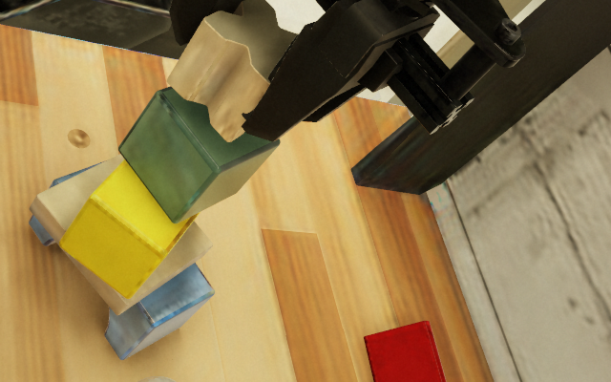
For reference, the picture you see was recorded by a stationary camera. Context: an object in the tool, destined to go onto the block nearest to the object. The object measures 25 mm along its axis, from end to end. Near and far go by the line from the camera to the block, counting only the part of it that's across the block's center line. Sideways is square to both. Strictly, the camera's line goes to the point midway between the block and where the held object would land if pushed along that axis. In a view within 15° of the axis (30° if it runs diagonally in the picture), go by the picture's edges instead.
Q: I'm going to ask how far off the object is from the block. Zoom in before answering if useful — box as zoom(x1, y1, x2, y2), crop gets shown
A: zoom(50, 0, 360, 310)
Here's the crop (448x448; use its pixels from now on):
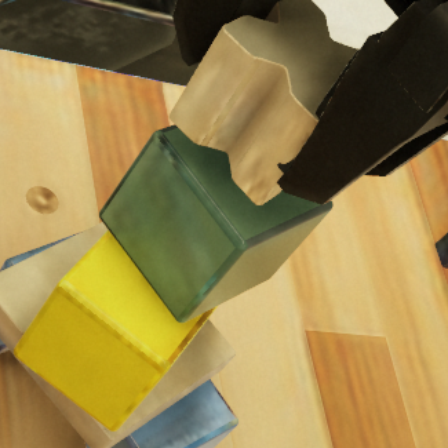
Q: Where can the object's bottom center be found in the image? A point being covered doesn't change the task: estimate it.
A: (250, 138)
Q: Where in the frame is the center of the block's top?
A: (248, 167)
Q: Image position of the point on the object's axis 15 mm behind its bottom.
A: (285, 88)
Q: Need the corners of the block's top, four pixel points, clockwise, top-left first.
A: (152, 129), (252, 94), (338, 204), (244, 248)
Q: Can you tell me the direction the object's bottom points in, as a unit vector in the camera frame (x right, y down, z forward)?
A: [-0.49, 0.55, 0.68]
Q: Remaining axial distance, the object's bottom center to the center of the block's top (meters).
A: 0.0081 m
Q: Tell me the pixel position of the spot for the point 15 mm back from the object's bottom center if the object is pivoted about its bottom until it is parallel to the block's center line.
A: (287, 89)
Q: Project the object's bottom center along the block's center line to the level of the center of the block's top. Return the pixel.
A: (231, 163)
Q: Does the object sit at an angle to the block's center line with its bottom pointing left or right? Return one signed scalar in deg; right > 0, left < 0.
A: 2
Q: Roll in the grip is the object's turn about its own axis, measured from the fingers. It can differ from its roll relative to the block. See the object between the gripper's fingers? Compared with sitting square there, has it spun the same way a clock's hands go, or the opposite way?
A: It has spun the opposite way to a clock's hands, by 9°.
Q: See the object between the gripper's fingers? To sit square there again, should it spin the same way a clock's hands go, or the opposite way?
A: It should spin the same way as a clock's hands, by 9°.
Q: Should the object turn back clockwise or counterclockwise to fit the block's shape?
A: clockwise
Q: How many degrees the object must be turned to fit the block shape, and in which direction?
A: 8° clockwise
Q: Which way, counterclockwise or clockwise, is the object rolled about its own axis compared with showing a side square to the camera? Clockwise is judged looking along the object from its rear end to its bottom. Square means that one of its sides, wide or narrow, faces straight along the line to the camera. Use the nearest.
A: clockwise
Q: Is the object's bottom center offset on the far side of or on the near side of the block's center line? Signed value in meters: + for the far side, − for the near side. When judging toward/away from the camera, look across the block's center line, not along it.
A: -0.0020
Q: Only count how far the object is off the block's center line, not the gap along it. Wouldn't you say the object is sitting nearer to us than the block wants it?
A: Yes
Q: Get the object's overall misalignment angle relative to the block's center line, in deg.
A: 2
